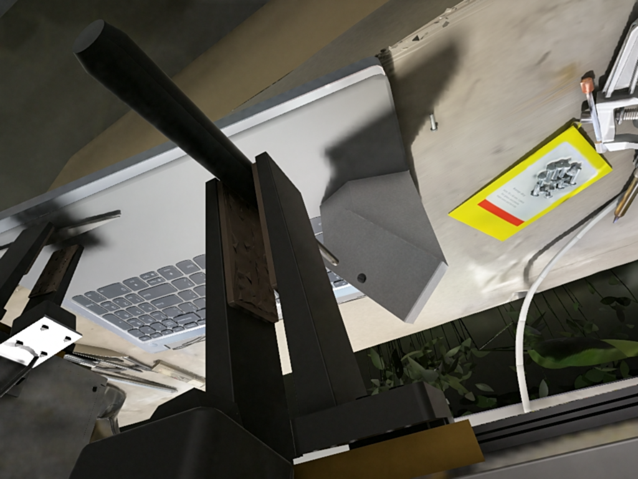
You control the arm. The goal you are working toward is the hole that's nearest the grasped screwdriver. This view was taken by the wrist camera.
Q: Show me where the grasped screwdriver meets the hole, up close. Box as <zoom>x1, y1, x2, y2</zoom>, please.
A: <zoom>280, 240, 380, 340</zoom>
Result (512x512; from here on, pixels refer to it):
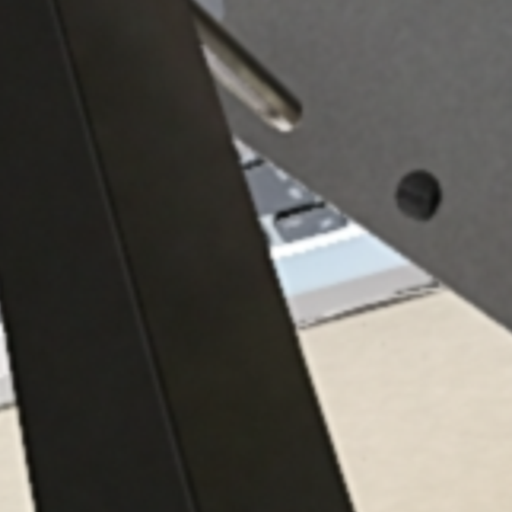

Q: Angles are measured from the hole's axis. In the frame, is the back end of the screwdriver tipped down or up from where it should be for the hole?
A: up

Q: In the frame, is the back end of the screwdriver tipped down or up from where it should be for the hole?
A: up

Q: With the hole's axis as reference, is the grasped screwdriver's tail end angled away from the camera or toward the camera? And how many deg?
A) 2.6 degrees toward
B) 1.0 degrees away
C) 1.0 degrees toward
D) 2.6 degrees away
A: A

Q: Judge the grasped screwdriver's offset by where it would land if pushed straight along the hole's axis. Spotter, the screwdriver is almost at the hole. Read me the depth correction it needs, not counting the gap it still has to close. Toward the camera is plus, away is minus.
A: +6.5 mm

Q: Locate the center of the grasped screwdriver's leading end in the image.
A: (300, 125)

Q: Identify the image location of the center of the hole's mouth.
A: (418, 196)

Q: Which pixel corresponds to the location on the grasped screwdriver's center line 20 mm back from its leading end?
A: (230, 61)

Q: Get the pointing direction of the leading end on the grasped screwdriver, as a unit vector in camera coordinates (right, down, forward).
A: [0.39, 0.38, 0.84]

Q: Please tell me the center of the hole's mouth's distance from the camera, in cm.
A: 21.2 cm

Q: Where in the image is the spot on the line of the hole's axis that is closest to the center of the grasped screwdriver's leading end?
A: (341, 165)

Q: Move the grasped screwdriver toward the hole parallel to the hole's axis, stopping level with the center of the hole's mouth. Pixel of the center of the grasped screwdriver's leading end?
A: (379, 159)

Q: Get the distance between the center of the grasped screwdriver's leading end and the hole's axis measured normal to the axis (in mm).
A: 6.9 mm
